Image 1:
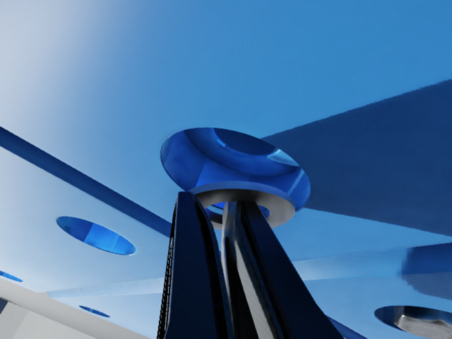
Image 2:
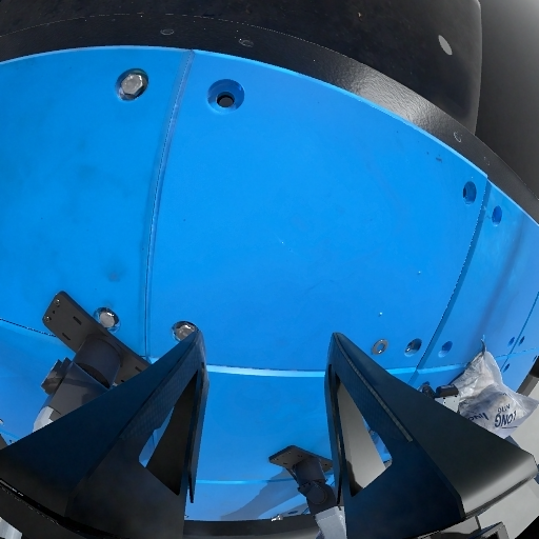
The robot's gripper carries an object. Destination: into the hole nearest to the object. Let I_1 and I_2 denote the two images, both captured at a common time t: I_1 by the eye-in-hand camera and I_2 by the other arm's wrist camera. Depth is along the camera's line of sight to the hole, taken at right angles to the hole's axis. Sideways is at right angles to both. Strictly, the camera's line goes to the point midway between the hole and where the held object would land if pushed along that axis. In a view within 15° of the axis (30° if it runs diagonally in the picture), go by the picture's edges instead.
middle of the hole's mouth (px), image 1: (232, 178)
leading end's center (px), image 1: (237, 204)
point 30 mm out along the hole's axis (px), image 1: (196, 290)
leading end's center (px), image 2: (423, 389)
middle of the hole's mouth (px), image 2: (423, 388)
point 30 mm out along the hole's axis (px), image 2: (430, 396)
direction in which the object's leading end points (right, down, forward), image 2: [0.07, -0.37, 0.93]
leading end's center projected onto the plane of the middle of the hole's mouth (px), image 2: (422, 387)
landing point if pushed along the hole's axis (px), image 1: (242, 189)

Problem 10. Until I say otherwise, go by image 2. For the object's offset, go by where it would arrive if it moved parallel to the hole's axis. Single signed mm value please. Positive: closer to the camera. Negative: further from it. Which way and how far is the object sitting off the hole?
5.2

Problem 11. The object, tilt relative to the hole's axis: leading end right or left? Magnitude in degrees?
right, 11 degrees

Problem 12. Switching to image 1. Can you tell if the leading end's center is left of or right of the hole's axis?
right

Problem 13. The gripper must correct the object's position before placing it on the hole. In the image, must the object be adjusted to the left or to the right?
To the left

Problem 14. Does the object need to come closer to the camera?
Yes.

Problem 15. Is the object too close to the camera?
No.
